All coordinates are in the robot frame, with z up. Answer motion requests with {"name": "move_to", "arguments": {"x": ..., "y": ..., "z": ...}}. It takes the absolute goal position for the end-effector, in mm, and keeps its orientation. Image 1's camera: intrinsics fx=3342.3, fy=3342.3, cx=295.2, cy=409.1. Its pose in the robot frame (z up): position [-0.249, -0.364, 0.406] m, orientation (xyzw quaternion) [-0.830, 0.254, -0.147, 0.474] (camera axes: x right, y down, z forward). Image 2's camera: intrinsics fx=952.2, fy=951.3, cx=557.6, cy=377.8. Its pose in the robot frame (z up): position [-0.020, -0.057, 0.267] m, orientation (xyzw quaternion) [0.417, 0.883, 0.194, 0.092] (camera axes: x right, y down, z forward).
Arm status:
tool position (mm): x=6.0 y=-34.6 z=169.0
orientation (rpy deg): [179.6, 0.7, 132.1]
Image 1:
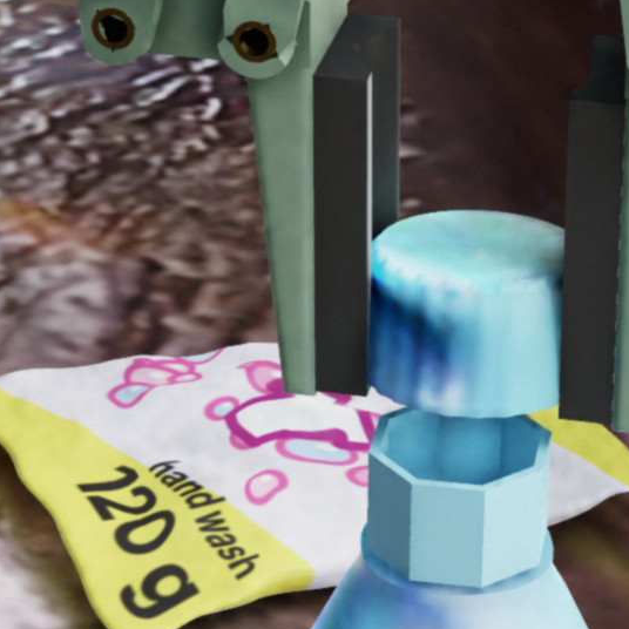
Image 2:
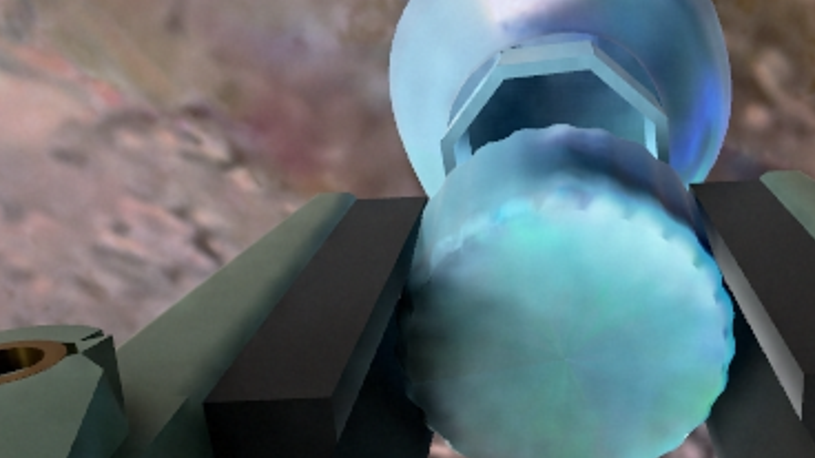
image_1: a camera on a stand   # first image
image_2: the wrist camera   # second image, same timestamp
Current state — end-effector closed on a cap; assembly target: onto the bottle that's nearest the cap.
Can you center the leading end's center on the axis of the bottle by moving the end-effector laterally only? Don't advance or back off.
{"name": "move_to", "arguments": {"x": -0.1, "y": -40.2, "z": 169.0}}
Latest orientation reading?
[179.6, 0.7, 132.1]
